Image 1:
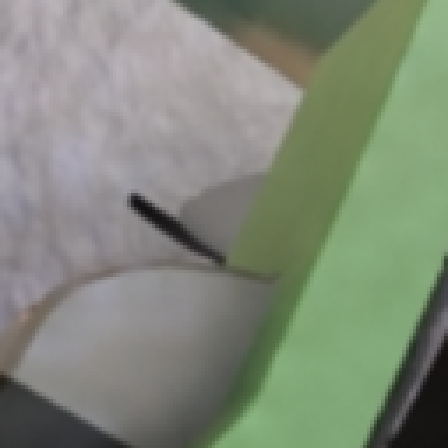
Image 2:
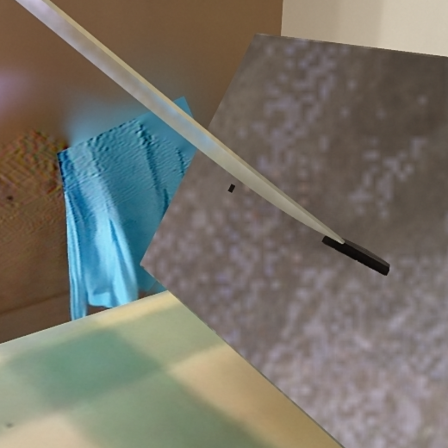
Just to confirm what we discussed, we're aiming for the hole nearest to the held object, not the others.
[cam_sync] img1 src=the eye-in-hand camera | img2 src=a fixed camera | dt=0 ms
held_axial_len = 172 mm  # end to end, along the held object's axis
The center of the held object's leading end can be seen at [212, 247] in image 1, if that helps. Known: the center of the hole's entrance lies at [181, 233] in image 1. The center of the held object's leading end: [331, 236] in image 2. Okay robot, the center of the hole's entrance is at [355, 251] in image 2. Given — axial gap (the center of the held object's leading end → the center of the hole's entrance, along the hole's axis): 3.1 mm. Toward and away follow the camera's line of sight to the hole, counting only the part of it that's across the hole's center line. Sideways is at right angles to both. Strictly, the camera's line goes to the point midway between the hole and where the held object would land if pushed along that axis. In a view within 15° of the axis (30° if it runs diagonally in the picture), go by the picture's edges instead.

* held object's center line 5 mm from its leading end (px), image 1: [223, 242]
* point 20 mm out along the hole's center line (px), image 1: [239, 206]
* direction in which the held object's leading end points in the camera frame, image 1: [-0.26, 0.30, 0.92]
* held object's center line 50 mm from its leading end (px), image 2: [75, 58]
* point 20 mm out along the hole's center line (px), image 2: [273, 206]
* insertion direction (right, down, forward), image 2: [0.68, 0.28, 0.68]
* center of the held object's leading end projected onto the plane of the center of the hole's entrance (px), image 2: [342, 242]
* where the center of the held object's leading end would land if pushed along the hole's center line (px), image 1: [203, 250]
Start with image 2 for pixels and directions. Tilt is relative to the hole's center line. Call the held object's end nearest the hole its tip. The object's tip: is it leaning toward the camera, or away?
away
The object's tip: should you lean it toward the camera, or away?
toward
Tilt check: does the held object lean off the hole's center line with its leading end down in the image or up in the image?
down
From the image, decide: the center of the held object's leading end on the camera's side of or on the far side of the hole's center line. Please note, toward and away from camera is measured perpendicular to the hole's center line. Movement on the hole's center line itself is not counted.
far side
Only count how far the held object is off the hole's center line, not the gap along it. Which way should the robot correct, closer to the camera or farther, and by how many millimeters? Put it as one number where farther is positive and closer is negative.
-3.7 mm
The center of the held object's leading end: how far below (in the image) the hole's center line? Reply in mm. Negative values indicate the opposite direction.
-0.2
